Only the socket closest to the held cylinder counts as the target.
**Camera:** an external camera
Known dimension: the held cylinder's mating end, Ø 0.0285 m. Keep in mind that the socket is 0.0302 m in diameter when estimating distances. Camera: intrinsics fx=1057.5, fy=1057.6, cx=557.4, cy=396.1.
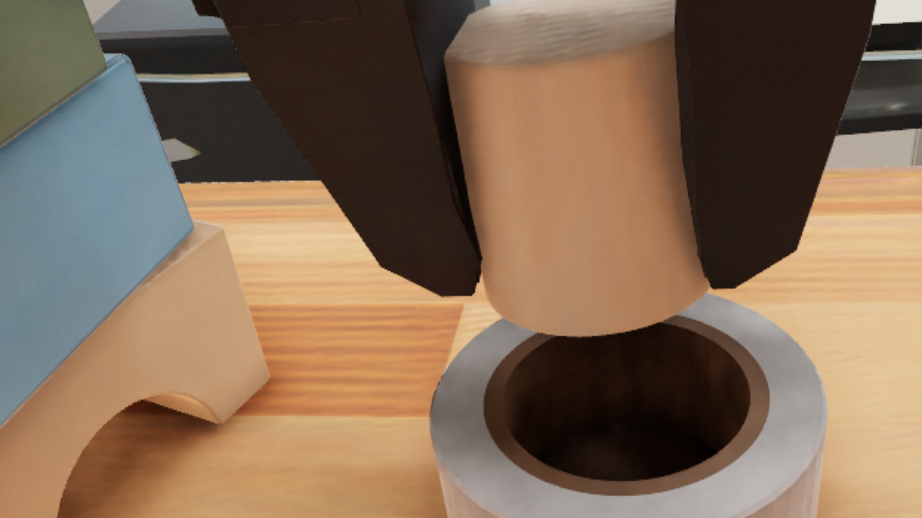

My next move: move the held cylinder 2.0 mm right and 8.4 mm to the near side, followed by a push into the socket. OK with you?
No. Swing the held cylinder's tail end 4° right and 5° to the near side, pivoting on its leading end. Then make that move, and guide it straight in.

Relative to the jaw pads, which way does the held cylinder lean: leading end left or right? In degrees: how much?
right, 2°

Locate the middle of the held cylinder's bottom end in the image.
(601, 276)

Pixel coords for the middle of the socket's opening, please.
(624, 393)

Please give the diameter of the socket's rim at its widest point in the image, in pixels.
248 px

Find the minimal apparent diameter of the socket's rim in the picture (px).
160 px

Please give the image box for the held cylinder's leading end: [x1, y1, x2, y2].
[486, 223, 719, 339]

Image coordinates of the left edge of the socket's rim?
(501, 400)

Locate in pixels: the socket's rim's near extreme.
(630, 481)

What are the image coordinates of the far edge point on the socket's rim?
(619, 320)

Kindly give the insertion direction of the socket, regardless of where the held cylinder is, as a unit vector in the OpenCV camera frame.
[0.08, 0.76, 0.64]

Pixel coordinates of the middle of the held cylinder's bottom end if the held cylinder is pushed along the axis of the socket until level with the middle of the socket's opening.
(606, 352)

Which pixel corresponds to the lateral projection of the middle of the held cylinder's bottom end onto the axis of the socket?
(620, 316)
